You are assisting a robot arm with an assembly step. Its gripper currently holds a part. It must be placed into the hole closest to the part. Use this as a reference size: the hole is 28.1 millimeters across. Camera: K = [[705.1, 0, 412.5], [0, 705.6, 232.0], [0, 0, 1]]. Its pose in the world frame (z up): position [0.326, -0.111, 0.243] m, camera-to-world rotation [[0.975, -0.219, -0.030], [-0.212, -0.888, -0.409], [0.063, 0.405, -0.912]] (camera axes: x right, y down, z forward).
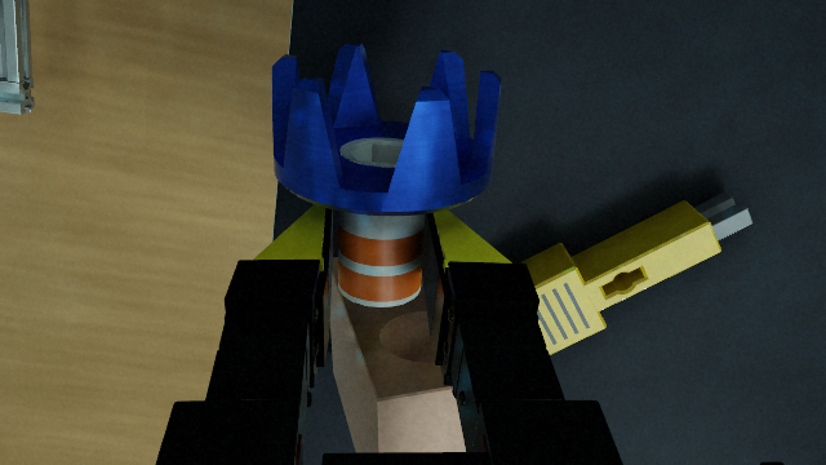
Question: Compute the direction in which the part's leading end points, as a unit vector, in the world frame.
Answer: [-0.26, -0.97, -0.03]

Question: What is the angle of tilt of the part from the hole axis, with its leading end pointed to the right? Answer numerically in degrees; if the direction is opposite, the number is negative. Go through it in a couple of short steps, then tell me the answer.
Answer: Leading end at (379, 286)
50 mm back along its center line: (385, 119)
If it were straight, that would be at (375, 117)
The difference has a component of 10.3 px to the right
At about 3.82 px/mm, that's 10.3 / 3.82 = 2.7 mm
Its tail end leans asin(2.7 / 50) = 3° that way, so its leading end points to the left
Answer: -3

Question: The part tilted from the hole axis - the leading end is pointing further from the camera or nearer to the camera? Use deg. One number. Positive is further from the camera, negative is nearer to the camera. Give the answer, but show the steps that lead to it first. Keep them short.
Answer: If it were straight, the part would be seen about 62° from end-on
It's seen about 60° from end-on
Its tail end leans 62 - 60 = 2° nearer to the camera, so its leading end points further from the camera
Answer: 2

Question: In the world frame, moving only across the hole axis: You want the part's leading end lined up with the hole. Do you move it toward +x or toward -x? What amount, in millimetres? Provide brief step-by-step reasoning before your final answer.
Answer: Move to the right ≈ 13.8 mm, along [0.98, -0.21, 0.04]
Move further from the camera ≈ -1.5 mm, along [0.04, -0.01, -1.00]
x: 13.8 × 0.98 + -1.5 × 0.04 = 13.5 mm
Answer: +x, 13.5 mm

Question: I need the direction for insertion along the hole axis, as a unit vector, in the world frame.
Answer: [-0.21, -0.98, 0.00]

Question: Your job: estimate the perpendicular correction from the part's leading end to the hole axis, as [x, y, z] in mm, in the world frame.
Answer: [13.4, -2.9, 2.2]
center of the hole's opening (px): (426, 335)
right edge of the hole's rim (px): (474, 334)
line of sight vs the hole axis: 58°
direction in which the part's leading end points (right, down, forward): [-0.05, 0.90, 0.43]
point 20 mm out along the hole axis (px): (427, 275)
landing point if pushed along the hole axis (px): (380, 333)
